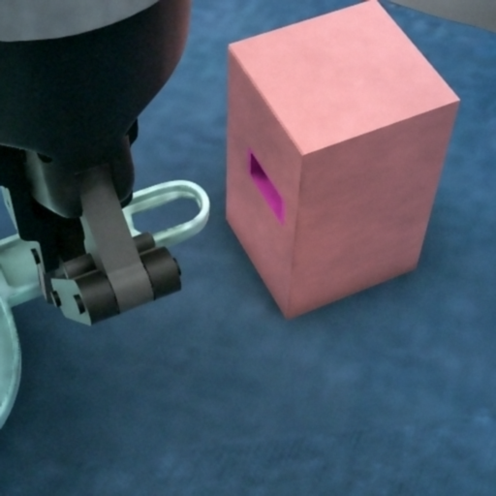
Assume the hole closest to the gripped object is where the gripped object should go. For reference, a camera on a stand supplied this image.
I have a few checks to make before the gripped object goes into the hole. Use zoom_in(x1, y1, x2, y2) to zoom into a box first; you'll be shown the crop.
zoom_in(140, 60, 340, 260)
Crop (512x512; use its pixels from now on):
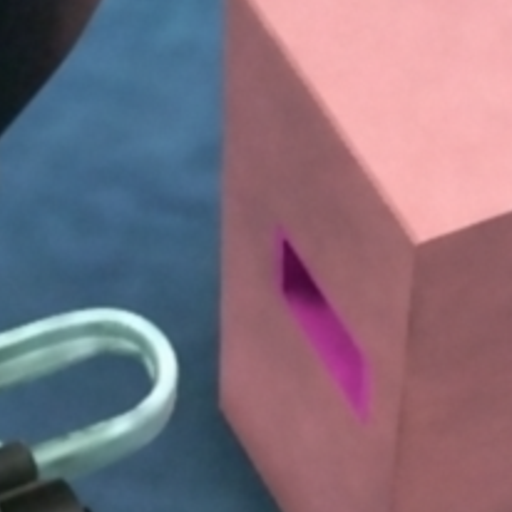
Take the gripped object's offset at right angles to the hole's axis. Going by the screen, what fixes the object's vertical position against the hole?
Bring it lower
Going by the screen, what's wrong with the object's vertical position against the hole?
It's high
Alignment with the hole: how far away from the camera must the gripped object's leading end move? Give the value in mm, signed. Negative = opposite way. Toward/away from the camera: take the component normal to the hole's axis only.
-5.4
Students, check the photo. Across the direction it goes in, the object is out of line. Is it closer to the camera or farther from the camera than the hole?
Farther
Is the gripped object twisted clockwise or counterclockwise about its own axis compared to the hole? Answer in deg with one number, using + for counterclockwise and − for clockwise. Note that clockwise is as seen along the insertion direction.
-12
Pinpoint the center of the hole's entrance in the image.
(321, 324)
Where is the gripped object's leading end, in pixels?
(170, 357)
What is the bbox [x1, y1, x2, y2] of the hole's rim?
[281, 235, 364, 414]
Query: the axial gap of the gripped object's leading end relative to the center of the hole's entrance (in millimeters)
21.0 mm
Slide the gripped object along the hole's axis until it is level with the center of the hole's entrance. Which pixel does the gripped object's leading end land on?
(303, 309)
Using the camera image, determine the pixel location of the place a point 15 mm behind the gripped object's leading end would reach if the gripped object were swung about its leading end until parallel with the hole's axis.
(73, 391)
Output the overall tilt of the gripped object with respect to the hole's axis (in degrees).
1°
